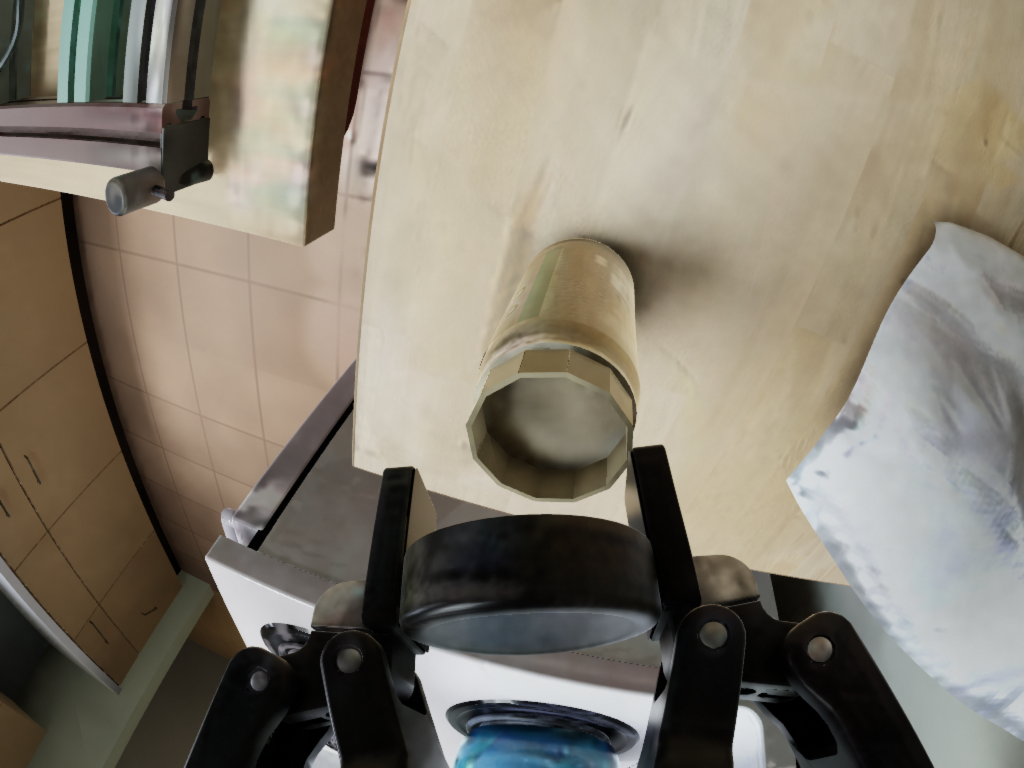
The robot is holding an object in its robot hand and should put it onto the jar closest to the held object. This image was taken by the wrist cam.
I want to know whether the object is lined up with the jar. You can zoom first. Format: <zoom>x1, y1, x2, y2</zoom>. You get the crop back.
<zoom>250, 300, 640, 690</zoom>
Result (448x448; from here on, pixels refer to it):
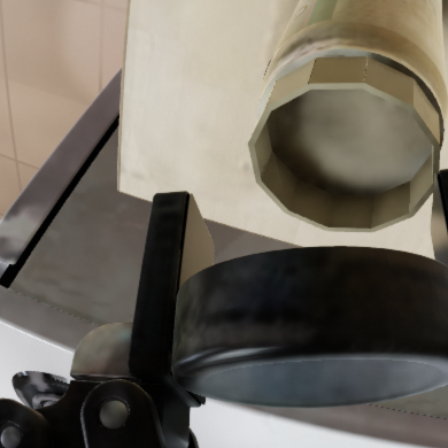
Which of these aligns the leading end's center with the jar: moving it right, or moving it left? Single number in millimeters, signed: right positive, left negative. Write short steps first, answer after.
Leading end at (319, 301), jar at (343, 165)
Gap along the axis ≈ 37.1 mm
Pushed straight on, it lands at (344, 166)
Its miss has a component of 1.4 px right
Scale that way ≈ 4.56 px/mm
Offset = 1.4 / 4.56 = 0.3 mm
So: -0.3
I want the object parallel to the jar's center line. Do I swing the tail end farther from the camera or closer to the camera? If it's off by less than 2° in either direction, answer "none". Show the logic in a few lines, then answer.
If it were straight, the object would be seen about 53° from end-on
It's seen about 69° from end-on
Its tail end leans 69 - 53 = 16° farther from the camera, so its leading end points closer to the camera
So: closer
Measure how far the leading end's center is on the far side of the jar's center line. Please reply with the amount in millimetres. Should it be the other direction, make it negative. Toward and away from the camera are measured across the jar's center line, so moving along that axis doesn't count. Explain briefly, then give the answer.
Leading end at (319, 301), jar at (343, 165)
Gap along the axis ≈ 37.1 mm
Pushed straight on, it lands at (344, 166)
Its miss has a component of 1.0 px farther from the camera
Scale that way ≈ 3.51 px/mm
Offset = 1.0 / 3.51 = 0.3 mm
So: 0.3
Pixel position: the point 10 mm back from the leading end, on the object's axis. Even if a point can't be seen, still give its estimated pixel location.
(322, 356)
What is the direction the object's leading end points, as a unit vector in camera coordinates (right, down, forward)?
[-0.03, -0.75, 0.66]
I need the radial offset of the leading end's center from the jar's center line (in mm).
0.4
